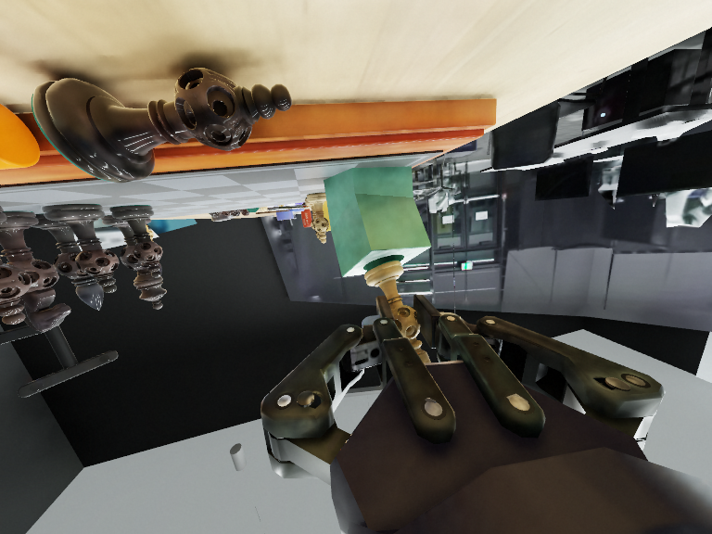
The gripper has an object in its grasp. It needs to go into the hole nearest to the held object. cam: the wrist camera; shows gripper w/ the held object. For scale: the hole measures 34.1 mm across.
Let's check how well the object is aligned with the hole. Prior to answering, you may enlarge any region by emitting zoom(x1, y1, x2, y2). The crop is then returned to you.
zoom(320, 250, 450, 380)
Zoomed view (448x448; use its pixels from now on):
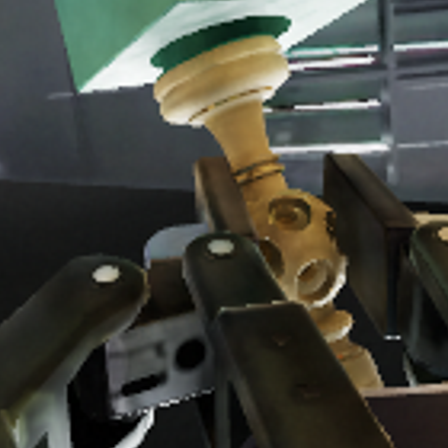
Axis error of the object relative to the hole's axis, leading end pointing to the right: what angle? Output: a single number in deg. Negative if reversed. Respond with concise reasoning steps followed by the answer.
Leading end at (213, 60)
50 mm back along its center line: (298, 279)
If it were straight, that would be at (280, 284)
The difference has a component of 18.1 px to the right
At about 4.86 px/mm, that's 18.1 / 4.86 = 3.7 mm
Its tail end leans asin(3.7 / 50) = 4° that way, so its leading end points to the left
Answer: -4
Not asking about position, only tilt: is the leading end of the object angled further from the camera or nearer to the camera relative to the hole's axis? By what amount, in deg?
Nearer, 1°
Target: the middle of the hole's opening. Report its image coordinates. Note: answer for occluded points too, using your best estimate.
(220, 44)
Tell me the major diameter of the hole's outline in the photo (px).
147 px
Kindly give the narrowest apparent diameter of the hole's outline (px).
38 px
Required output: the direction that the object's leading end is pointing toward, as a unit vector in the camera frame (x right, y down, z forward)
[-0.32, -0.91, 0.26]
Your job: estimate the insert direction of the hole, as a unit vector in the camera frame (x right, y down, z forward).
[-0.25, -0.93, 0.28]
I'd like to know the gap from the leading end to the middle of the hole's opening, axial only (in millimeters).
4.4 mm
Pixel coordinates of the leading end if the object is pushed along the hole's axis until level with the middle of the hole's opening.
(208, 42)
